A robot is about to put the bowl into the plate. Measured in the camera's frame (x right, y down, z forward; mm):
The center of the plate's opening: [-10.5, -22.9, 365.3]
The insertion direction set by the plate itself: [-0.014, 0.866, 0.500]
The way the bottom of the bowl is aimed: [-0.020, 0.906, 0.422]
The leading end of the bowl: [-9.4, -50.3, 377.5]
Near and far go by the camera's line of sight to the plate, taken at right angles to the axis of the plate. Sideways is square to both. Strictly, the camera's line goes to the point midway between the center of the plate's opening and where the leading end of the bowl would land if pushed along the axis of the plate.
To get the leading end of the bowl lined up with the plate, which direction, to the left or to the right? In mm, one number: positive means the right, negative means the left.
-1.4

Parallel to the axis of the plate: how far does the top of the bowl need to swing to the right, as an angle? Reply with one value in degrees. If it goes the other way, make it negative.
0

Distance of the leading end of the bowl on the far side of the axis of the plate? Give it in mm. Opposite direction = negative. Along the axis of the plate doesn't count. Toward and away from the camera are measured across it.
24.2

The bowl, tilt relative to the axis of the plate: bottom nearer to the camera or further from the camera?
nearer
